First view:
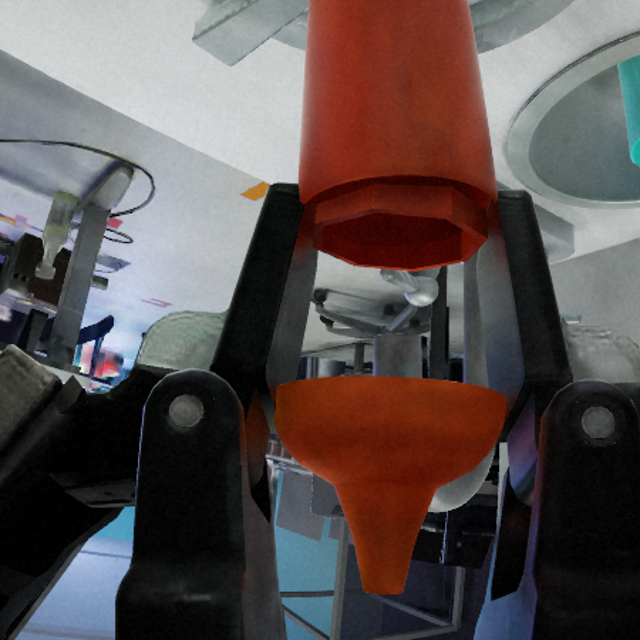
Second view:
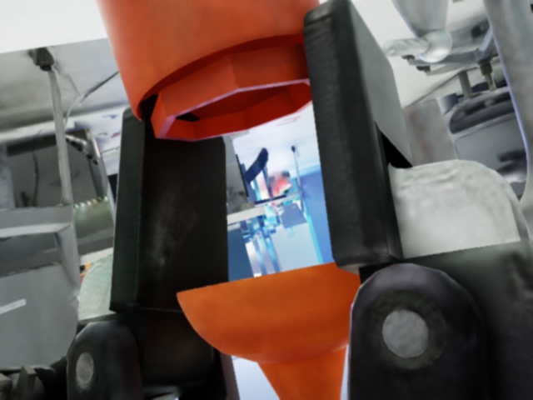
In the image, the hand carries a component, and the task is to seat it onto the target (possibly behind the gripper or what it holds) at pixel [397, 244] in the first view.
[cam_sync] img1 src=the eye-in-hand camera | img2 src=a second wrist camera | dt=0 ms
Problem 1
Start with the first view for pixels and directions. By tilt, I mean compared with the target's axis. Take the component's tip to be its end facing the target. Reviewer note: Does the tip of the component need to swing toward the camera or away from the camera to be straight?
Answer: The tip needs to swing 10° toward the camera.
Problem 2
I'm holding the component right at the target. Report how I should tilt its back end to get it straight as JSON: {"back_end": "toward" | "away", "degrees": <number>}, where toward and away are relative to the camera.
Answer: {"back_end": "away", "degrees": 10}
